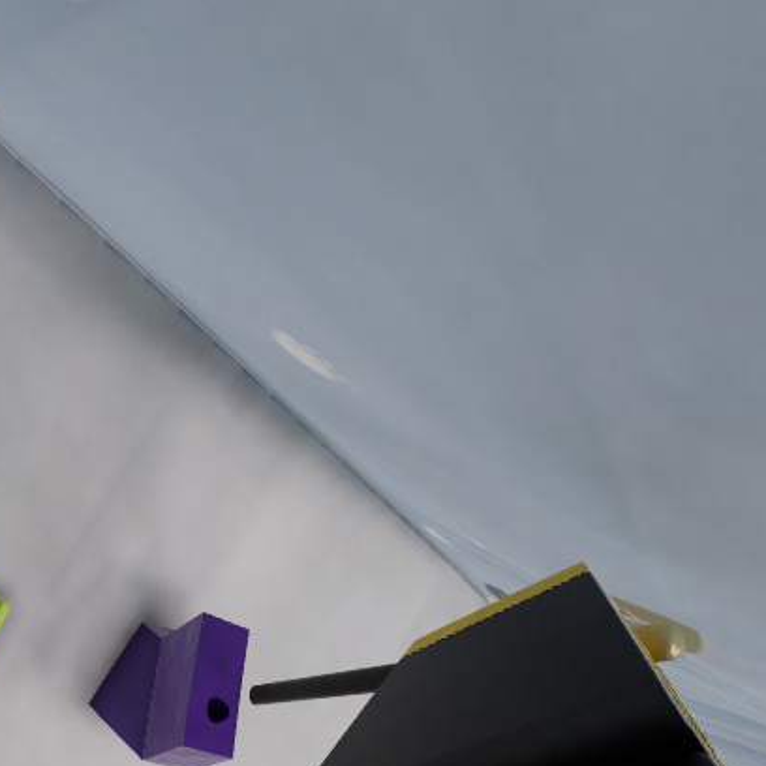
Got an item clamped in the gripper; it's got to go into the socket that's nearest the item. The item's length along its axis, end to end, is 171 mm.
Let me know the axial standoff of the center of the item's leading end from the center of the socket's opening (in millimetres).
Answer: 22.9 mm
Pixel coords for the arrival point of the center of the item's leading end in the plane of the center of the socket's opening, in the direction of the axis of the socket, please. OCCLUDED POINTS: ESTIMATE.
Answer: (226, 707)
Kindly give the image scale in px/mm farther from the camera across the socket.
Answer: 2.2
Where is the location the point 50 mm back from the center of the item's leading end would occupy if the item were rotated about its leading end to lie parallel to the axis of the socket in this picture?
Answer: (342, 662)
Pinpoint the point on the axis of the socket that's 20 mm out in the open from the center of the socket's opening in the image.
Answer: (243, 699)
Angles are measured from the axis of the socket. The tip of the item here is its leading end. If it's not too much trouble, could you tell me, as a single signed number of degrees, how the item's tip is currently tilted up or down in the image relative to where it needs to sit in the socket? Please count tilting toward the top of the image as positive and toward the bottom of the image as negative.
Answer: +6°
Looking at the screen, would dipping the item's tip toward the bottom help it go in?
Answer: Yes
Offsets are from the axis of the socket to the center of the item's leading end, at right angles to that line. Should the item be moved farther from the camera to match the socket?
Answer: No
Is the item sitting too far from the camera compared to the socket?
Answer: Yes
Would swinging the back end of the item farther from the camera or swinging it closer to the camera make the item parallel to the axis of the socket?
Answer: farther
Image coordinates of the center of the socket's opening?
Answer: (217, 710)
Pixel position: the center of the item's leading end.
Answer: (257, 695)
